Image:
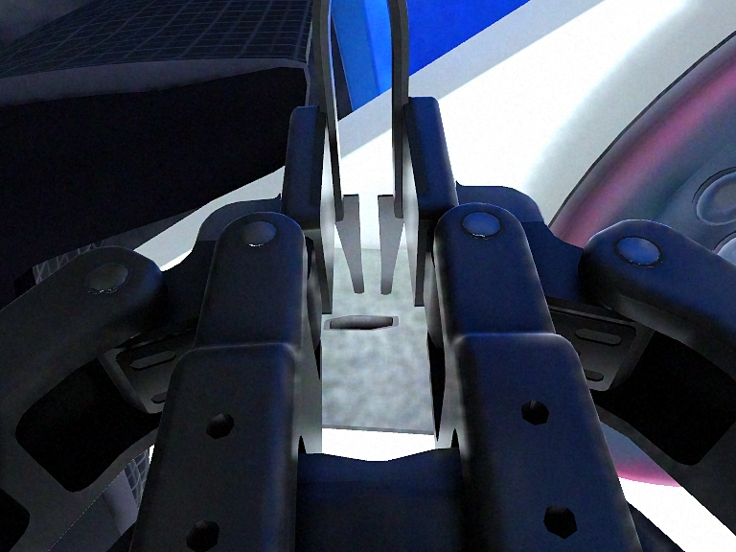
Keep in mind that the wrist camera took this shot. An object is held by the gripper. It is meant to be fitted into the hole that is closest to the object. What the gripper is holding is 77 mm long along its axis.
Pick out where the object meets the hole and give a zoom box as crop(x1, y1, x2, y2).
crop(210, 80, 570, 440)
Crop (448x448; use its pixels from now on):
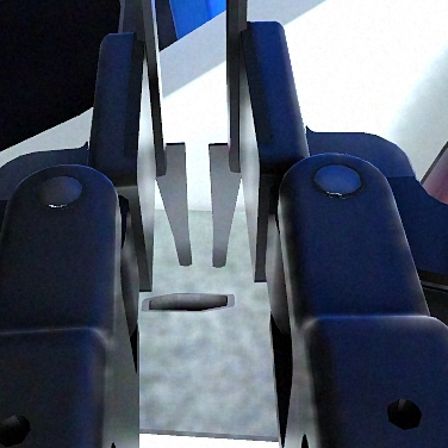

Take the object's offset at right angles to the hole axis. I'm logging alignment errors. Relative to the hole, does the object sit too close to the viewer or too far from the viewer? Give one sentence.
It sits too close to the viewer.

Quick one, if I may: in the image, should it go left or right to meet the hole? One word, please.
left

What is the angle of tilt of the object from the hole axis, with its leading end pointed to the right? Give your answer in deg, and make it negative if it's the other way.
0

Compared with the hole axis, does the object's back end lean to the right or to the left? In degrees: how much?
0°

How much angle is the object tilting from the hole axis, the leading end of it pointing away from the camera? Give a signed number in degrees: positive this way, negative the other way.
-1

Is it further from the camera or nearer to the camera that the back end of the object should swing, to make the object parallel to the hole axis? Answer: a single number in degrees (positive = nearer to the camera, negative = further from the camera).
1

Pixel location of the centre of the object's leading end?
(202, 266)

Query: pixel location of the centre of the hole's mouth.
(188, 302)

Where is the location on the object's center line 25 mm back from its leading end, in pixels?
(197, 158)

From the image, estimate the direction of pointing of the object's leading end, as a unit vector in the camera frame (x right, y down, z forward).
[0.04, 0.78, 0.62]

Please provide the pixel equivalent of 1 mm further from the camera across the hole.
3.2

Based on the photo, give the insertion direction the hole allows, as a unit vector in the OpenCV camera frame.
[0.03, 0.78, 0.63]

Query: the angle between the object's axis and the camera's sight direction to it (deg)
50

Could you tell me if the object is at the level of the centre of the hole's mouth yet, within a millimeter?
No

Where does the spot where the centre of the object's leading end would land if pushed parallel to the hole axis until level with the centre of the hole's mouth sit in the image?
(204, 314)

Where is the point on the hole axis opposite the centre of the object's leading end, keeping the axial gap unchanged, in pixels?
(185, 254)
